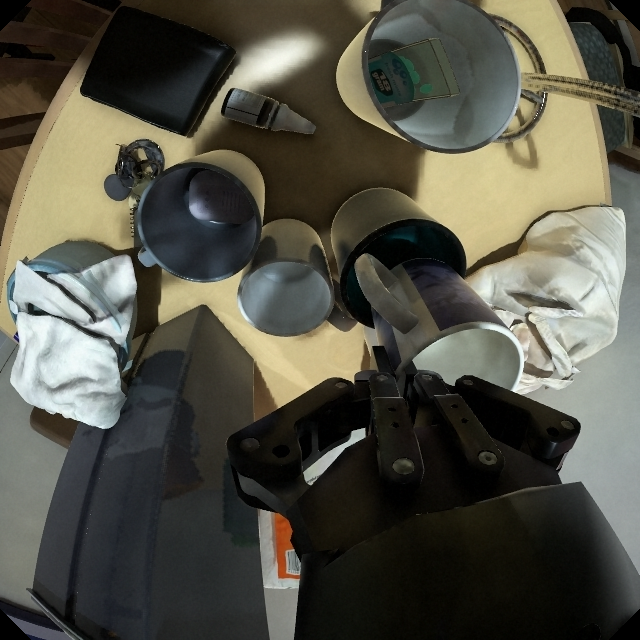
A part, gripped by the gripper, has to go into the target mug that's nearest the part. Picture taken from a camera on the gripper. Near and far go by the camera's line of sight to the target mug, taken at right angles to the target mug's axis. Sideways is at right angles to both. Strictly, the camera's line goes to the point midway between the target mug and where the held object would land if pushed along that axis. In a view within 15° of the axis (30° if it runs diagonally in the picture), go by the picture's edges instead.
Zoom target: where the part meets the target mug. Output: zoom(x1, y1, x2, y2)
zoom(250, 160, 550, 460)
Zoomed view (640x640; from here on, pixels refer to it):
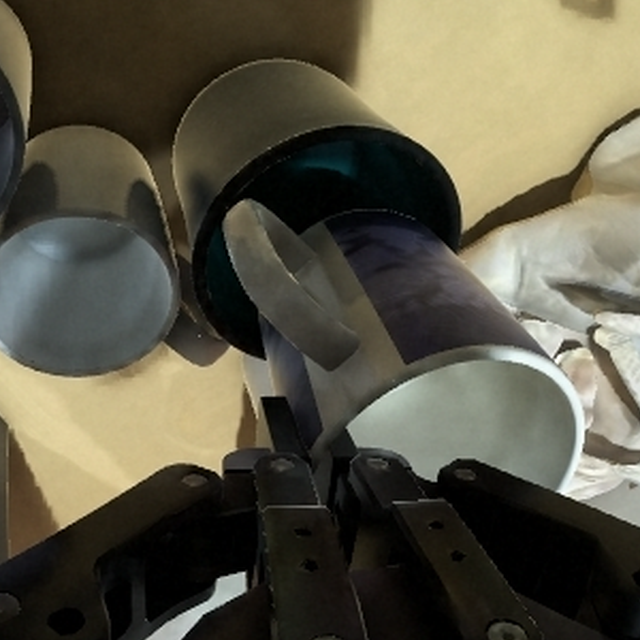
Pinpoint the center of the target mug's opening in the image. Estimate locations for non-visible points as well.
(335, 262)
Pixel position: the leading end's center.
(360, 307)
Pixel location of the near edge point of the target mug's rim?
(277, 162)
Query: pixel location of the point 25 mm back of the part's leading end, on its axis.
(379, 342)
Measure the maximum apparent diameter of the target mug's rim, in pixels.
258
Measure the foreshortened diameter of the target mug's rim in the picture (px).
203
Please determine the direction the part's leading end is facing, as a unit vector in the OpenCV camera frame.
[0.03, -0.51, 0.86]
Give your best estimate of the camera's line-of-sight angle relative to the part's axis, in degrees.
32
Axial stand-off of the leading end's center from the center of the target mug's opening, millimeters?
10.2 mm
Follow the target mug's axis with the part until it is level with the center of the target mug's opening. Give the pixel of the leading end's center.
(351, 290)
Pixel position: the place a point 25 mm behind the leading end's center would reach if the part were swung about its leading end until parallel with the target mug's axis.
(385, 354)
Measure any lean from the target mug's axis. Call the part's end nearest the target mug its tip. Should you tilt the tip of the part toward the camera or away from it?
toward
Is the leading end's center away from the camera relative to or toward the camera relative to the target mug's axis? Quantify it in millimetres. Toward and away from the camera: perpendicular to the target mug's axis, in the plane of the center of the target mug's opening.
15.4 mm away
